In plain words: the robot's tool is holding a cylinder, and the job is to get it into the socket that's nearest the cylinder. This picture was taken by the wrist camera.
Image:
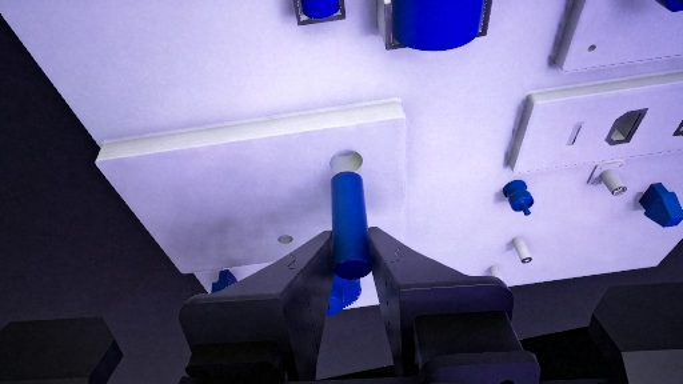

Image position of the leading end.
(346,182)
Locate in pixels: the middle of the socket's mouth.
(346,162)
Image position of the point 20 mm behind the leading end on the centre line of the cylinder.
(348,213)
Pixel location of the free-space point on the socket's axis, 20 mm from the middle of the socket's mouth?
(350,191)
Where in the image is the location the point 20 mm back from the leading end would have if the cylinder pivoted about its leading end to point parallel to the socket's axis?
(351,213)
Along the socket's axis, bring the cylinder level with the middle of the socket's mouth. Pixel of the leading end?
(343,162)
